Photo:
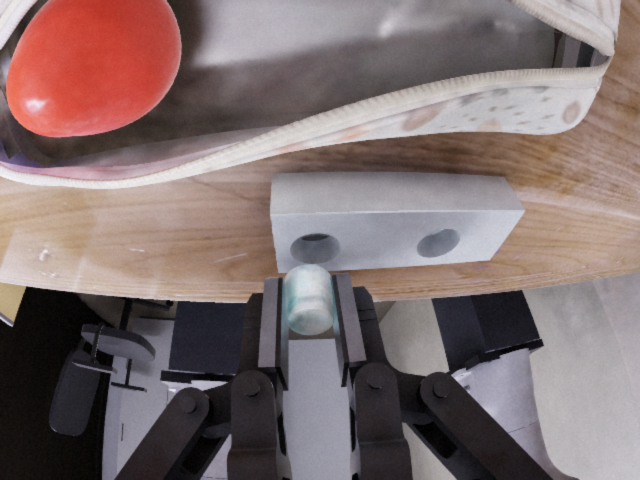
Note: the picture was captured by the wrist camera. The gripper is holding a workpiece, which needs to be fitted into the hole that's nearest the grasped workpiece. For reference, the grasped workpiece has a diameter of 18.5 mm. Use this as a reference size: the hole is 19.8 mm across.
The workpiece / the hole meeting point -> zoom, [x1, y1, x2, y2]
[210, 220, 370, 380]
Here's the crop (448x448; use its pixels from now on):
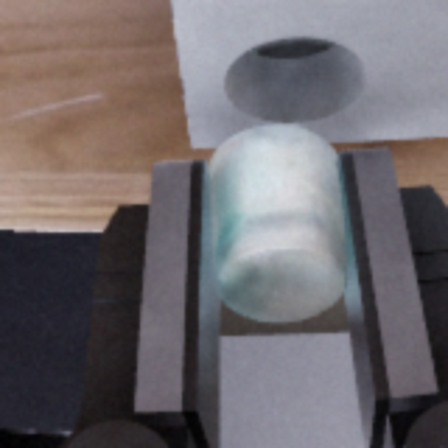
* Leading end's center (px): (274, 173)
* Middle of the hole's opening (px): (295, 83)
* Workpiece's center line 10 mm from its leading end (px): (278, 228)
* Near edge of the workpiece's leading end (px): (269, 124)
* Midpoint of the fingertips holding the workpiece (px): (277, 236)
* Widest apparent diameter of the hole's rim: 143 px
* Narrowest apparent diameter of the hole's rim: 84 px
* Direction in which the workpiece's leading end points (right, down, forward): [-0.08, -0.61, 0.79]
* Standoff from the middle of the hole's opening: 9.5 mm
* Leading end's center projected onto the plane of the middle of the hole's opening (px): (270, 116)
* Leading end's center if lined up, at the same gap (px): (300, 141)
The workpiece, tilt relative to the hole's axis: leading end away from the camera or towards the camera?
Away
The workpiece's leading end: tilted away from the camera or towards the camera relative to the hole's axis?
Away
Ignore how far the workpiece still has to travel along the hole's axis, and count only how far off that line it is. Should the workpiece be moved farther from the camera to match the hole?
No
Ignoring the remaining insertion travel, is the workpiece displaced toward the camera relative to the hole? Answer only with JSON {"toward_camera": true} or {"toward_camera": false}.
{"toward_camera": false}
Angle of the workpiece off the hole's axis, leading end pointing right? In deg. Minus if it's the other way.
-1
